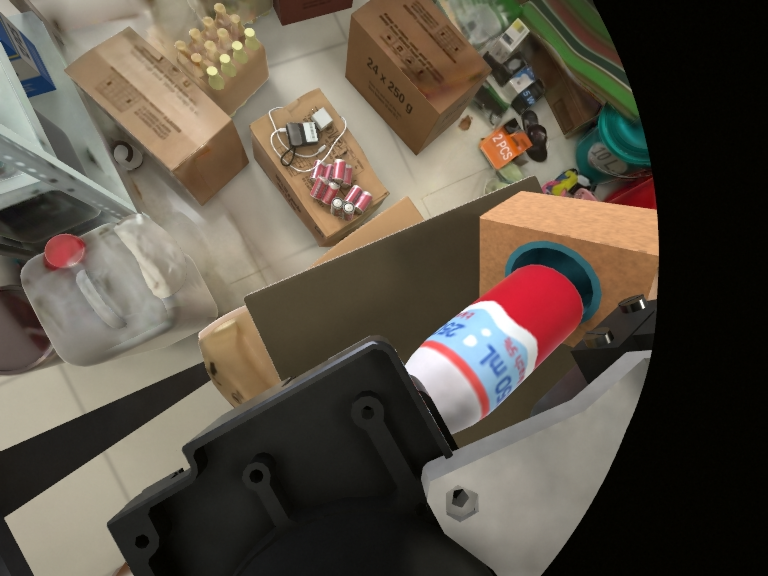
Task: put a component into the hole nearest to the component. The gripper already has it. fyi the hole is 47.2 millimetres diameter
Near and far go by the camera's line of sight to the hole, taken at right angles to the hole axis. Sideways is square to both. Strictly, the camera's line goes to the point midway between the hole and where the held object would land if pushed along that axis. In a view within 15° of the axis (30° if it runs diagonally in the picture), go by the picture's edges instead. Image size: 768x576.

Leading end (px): (546, 296)
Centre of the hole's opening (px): (548, 285)
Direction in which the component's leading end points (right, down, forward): [0.76, -0.49, 0.42]
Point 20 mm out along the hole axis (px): (531, 302)
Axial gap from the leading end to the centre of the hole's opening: 2.5 mm
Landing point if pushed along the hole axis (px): (548, 294)
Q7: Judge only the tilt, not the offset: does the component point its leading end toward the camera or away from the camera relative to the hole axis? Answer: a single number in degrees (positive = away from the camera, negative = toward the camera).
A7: -6
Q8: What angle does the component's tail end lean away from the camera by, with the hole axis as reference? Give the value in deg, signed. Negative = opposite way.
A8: 6
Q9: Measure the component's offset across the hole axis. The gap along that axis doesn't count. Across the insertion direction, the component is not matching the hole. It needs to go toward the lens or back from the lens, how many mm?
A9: Toward the lens, 4.9 mm.
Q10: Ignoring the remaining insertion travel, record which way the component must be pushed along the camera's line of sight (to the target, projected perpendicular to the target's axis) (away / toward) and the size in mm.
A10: Toward, 4.9 mm
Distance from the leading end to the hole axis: 6.1 mm
